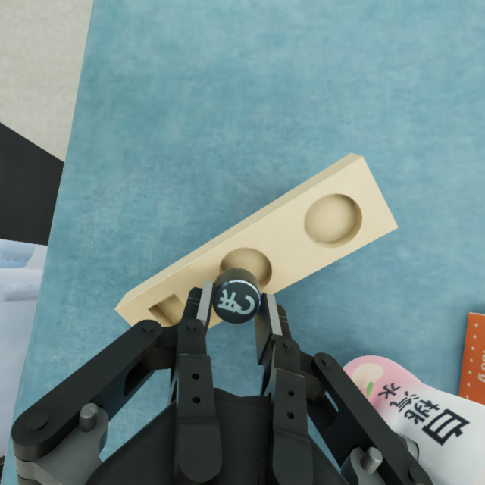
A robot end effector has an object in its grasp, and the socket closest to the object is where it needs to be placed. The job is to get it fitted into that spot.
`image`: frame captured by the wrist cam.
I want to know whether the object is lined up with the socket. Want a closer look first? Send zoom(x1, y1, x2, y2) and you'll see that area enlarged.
zoom(200, 220, 320, 340)
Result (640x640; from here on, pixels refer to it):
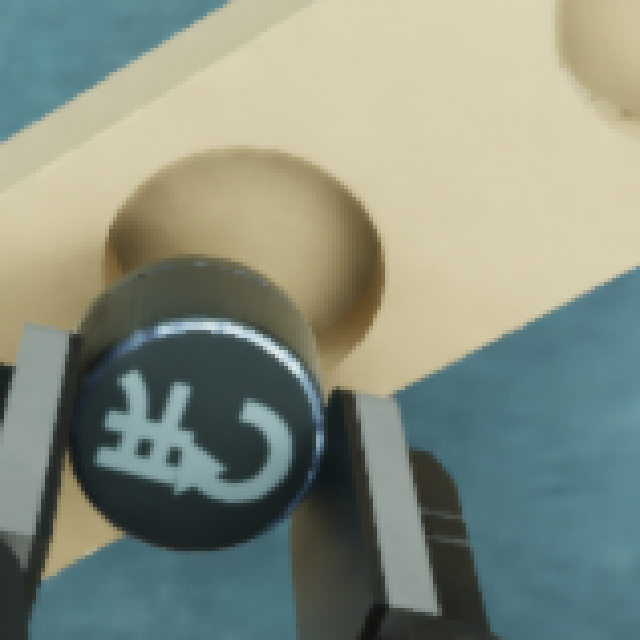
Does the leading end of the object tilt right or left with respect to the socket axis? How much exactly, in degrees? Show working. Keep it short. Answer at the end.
Leading end at (192, 371)
10 mm back along its center line: (195, 406)
If it were straight, that would be at (187, 417)
The difference has a component of 7.4 px right
At about 8.63 px/mm, that's 7.4 / 8.63 = 0.9 mm
Its tail end leans asin(0.9 / 10) = 5° that way, so its leading end points left
=> 5 degrees left
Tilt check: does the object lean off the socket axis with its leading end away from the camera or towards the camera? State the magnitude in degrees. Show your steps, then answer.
Leading end at (192, 371)
10 mm back along its center line: (195, 406)
If it were straight, that would be at (187, 417)
The difference has a component of 11.2 px towards the camera
At about 7.28 px/mm, that's 11.2 / 7.28 = 1.5 mm
Its tail end leans asin(1.5 / 10) = 9° that way, so its leading end points away from the camera
=> 9 degrees away
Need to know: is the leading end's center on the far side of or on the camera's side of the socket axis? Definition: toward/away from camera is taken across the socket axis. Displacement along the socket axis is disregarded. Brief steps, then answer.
Leading end at (192, 371), socket at (243, 275)
Gap along the axis ≈ 14.2 mm
Pushed straight in, it lands at (199, 313)
Its miss has a component of 42.5 px away from the camera
Scale that way ≈ 6.73 px/mm
Offset = 42.5 / 6.73 = 6.3 mm
=> far side
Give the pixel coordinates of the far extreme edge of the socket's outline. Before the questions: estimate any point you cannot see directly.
(231, 394)
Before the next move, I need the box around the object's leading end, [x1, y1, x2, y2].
[67, 254, 317, 484]
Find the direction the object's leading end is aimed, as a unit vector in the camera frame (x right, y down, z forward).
[-0.06, -0.25, 0.97]
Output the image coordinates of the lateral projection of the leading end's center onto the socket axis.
(239, 331)
